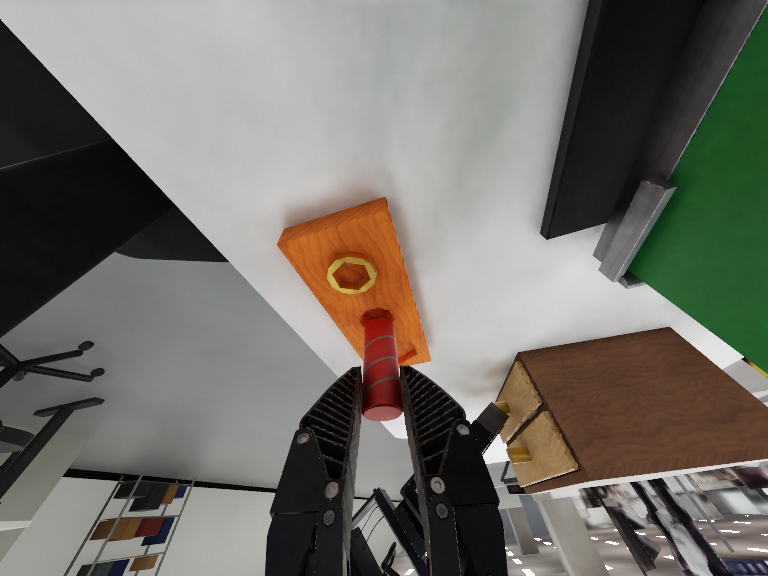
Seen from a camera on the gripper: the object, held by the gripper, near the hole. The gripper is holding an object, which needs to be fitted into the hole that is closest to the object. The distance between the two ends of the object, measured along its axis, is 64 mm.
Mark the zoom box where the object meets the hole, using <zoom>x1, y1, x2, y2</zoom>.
<zoom>300, 290, 450, 440</zoom>
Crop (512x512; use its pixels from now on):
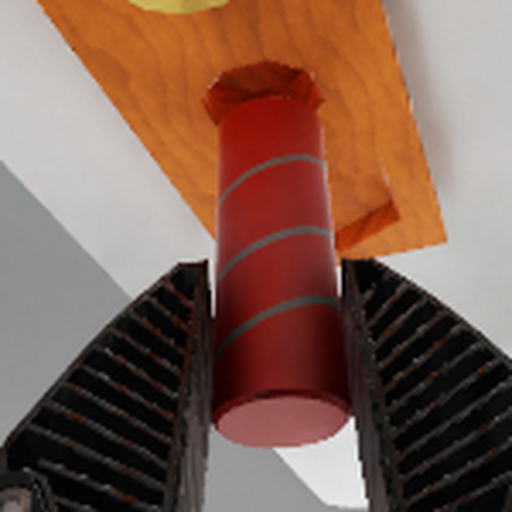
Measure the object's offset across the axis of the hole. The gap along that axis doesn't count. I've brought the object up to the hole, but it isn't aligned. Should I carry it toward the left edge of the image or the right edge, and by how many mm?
The left edge, 1.4 mm
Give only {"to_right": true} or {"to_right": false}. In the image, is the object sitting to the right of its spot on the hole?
{"to_right": true}
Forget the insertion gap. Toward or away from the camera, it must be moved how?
Toward the camera
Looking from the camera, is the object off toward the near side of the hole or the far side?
Far side
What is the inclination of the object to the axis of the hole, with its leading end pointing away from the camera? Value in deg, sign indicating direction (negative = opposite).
3.5
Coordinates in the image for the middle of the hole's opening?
[262, 101]
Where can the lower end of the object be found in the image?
[270, 128]
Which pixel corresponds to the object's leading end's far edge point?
[272, 160]
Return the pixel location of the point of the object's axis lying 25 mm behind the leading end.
[274, 222]
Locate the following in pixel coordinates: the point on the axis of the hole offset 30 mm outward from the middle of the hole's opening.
[271, 216]
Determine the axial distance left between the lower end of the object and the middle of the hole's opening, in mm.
5.5 mm
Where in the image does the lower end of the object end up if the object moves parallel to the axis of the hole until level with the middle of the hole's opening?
[268, 109]
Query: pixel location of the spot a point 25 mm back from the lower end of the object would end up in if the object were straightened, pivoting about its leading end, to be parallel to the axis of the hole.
[278, 226]
